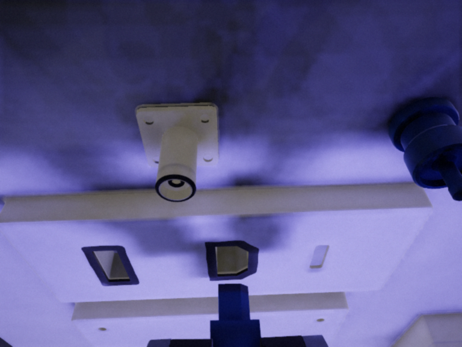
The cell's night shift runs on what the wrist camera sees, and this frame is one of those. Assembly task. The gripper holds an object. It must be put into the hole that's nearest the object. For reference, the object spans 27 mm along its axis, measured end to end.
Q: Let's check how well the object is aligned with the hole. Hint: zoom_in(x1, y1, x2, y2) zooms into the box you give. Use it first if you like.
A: zoom_in(170, 207, 310, 347)
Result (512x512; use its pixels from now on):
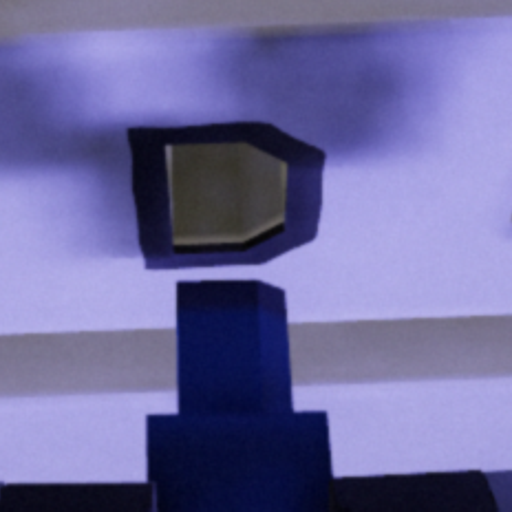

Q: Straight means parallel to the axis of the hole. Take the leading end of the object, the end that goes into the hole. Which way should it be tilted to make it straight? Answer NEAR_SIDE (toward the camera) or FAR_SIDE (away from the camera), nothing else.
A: FAR_SIDE

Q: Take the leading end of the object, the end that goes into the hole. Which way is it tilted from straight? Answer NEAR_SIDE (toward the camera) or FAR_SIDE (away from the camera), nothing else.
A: NEAR_SIDE

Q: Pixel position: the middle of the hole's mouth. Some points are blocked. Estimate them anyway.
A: [227, 201]

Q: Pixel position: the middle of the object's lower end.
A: [232, 322]

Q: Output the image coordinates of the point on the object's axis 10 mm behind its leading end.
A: [237, 454]

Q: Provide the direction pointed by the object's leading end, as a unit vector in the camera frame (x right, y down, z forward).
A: [-0.03, -0.77, 0.64]

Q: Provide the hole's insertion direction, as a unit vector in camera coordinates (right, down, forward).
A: [-0.04, -0.73, 0.68]

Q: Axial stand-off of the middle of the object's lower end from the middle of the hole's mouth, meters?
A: 0.011 m

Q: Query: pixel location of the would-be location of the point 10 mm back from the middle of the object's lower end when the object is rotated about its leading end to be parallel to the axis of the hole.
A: [238, 451]

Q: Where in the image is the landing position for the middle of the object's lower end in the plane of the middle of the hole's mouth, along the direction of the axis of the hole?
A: [227, 199]
